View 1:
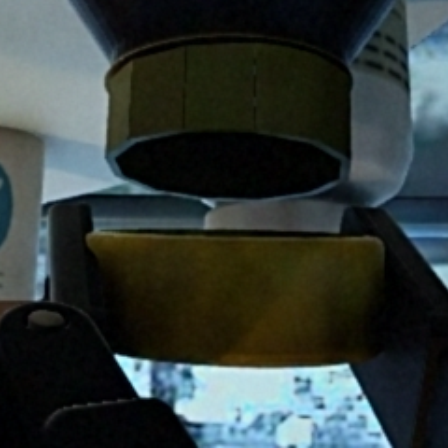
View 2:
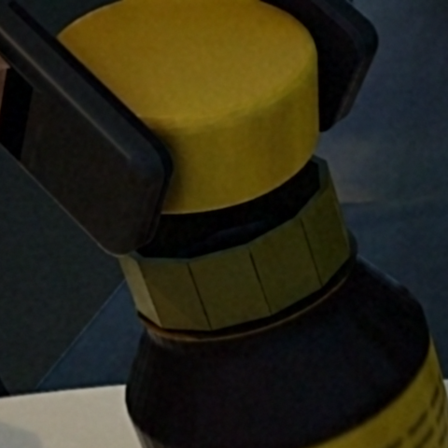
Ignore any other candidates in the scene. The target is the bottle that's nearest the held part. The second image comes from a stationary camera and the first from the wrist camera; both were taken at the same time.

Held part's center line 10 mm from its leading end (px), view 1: (228, 302)
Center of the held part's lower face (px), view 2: (185, 142)
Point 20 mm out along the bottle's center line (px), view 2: (181, 88)
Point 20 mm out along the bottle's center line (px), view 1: (225, 303)
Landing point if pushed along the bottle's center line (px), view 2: (204, 199)
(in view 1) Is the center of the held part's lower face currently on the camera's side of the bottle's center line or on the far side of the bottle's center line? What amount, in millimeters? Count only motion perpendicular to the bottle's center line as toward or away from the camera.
3.5 mm to the camera's side
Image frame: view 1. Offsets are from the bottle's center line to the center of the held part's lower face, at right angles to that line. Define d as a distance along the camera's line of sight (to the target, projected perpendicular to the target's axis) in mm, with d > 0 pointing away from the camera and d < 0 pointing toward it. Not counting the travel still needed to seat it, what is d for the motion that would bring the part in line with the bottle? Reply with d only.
3.5
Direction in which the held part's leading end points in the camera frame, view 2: [0.07, 0.78, 0.62]
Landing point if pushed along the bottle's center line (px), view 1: (230, 162)
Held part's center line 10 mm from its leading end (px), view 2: (180, 87)
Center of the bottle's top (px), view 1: (226, 169)
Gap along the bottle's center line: 10.3 mm
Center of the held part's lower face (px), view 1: (229, 231)
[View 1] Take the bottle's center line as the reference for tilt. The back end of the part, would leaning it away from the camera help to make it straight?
No
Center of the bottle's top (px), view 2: (220, 201)
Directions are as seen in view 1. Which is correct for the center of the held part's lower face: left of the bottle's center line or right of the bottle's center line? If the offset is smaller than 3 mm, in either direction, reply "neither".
neither
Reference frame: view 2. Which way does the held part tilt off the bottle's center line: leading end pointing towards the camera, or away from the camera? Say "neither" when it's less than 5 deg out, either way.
Away
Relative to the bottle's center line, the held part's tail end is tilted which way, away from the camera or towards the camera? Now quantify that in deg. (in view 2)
11 deg towards
